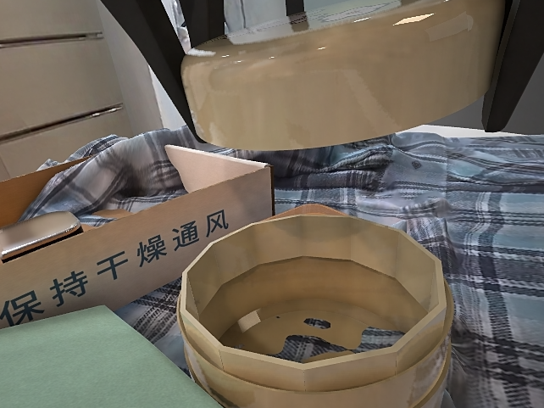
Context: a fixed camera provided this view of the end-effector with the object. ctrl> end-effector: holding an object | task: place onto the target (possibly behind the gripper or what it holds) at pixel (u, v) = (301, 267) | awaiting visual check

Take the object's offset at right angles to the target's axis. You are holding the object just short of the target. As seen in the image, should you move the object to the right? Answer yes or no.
No

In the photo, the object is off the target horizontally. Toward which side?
The right side

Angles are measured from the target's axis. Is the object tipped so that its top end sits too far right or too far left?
left

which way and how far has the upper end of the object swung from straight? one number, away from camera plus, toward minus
-7°

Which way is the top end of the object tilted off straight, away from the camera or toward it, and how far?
Toward the camera, 7 degrees

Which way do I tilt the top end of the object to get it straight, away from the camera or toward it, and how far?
Away from the camera, 7 degrees

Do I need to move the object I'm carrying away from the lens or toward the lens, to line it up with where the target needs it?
I need to move it toward the lens.

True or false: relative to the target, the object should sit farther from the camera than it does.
False

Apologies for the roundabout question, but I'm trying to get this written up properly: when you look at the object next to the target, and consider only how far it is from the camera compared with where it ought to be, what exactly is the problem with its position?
It's too far from the camera
